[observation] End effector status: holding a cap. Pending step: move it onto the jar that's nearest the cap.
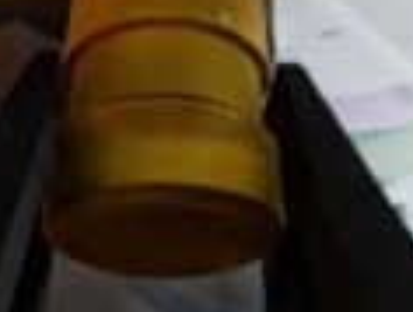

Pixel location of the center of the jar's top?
(165, 148)
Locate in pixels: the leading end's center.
(164, 160)
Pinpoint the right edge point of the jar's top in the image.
(264, 148)
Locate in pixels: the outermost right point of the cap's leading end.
(277, 160)
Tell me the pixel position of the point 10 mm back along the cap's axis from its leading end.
(162, 231)
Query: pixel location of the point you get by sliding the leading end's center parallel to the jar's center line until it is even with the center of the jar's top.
(164, 157)
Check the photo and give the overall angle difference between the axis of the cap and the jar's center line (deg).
0
